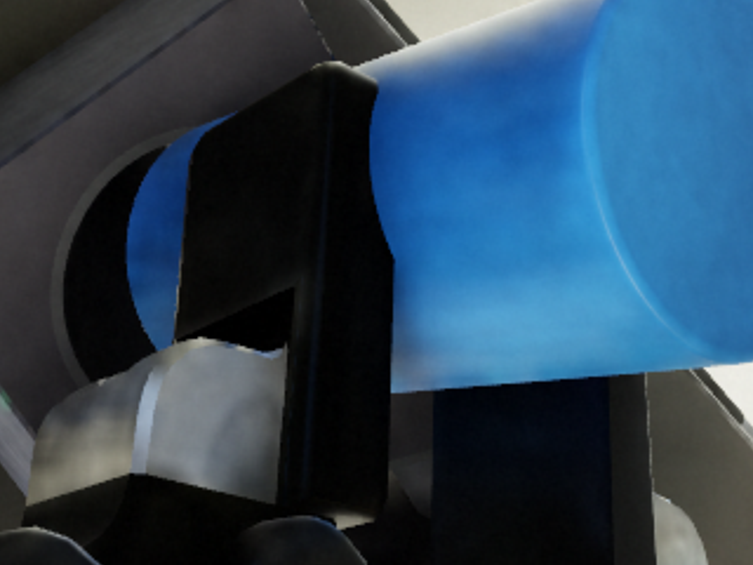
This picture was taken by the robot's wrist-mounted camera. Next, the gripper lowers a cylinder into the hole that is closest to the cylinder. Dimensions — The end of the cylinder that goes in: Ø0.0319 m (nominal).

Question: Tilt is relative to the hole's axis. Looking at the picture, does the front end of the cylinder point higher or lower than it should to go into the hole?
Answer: lower

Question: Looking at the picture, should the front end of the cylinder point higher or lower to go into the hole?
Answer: higher

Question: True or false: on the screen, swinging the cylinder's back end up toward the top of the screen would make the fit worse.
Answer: True

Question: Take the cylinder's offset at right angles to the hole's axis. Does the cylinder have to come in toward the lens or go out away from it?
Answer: in

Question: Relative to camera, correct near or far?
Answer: Near

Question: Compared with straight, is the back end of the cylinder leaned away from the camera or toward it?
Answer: Away from the camera

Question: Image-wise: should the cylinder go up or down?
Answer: Down

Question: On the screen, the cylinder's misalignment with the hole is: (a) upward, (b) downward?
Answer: (a) upward

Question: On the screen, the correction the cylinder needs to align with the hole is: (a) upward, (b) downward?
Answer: (b) downward
